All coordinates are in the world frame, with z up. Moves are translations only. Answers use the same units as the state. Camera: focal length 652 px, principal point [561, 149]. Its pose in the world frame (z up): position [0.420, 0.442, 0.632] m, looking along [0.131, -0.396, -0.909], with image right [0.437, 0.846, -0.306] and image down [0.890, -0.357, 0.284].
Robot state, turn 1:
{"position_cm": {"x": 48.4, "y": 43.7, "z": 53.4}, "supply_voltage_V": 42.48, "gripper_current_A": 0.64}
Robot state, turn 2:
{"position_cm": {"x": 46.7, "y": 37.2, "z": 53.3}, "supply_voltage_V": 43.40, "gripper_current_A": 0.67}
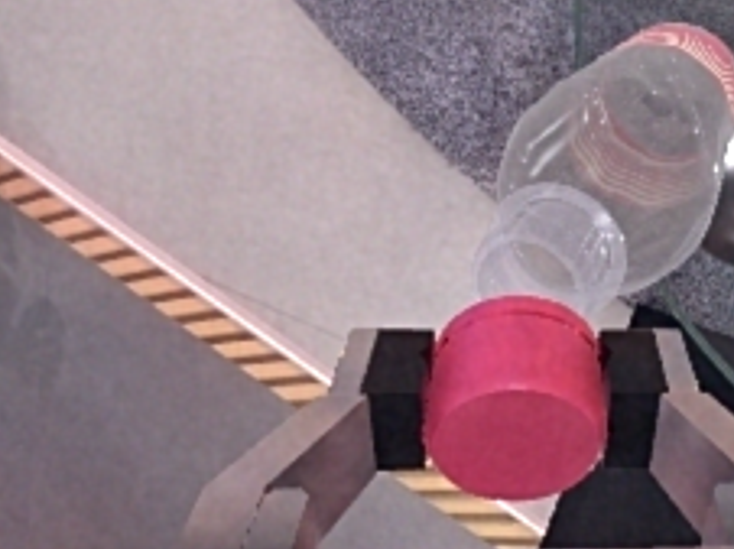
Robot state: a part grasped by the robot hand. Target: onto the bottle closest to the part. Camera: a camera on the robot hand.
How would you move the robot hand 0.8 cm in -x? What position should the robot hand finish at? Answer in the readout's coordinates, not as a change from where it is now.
{"x": 45.9, "y": 37.2, "z": 53.3}
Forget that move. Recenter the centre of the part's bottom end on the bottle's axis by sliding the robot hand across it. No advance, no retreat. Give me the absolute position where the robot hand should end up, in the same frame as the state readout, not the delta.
{"x": 45.9, "y": 37.3, "z": 53.3}
